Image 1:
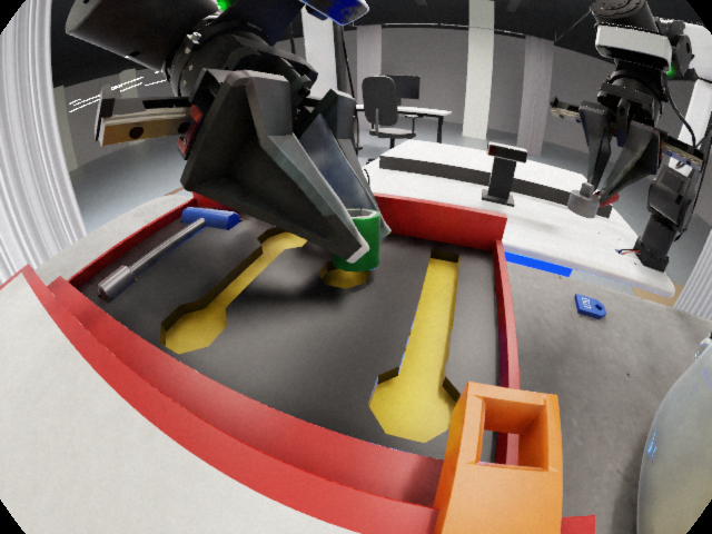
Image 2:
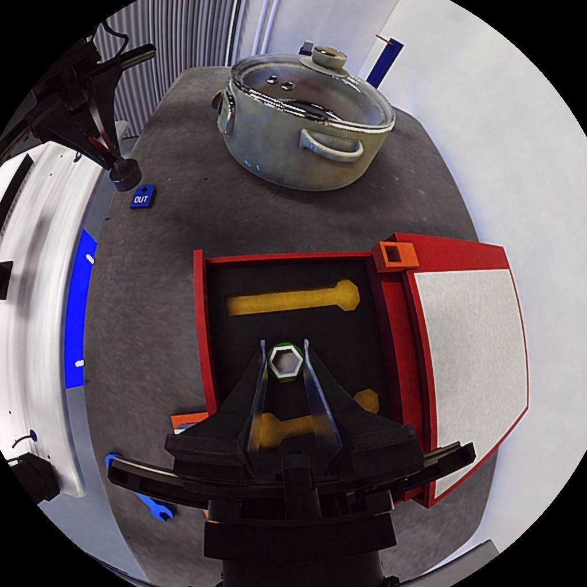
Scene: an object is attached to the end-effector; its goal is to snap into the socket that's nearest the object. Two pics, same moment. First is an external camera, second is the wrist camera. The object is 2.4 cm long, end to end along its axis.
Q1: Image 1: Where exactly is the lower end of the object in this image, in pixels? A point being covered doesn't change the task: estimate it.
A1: [356, 262]
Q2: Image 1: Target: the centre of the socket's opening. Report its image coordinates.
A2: [344, 272]
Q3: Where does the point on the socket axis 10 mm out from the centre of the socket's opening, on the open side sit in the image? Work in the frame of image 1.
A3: [344, 254]
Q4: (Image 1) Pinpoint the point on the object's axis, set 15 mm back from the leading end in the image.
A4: [356, 232]
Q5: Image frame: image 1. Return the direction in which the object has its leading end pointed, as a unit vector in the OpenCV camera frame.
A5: [0.00, 0.92, 0.40]
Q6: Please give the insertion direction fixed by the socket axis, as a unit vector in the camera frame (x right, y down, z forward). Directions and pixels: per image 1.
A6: [0.00, 0.83, 0.56]
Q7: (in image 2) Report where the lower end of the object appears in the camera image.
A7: [283, 357]
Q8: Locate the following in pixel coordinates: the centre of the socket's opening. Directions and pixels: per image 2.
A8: [285, 364]
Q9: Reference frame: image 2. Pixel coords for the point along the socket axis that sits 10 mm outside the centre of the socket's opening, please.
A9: [288, 365]
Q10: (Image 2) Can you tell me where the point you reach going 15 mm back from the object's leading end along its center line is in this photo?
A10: [284, 360]
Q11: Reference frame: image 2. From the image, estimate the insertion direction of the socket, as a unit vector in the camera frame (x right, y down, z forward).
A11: [-0.24, 0.26, 0.93]
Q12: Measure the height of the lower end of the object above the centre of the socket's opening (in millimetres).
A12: 5.7
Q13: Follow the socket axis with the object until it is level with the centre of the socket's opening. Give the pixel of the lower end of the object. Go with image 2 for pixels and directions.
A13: [282, 357]
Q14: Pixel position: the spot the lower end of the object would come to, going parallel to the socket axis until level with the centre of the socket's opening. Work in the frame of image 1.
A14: [356, 272]
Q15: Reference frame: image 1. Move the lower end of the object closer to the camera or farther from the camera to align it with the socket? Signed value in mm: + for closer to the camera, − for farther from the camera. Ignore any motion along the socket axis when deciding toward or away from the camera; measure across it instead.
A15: -0.6
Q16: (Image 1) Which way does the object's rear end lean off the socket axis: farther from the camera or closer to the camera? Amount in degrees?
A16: 11° farther
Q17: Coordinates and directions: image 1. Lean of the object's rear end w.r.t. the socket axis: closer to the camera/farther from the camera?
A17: Farther
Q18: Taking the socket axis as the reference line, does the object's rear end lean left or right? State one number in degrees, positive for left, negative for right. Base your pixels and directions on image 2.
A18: 9
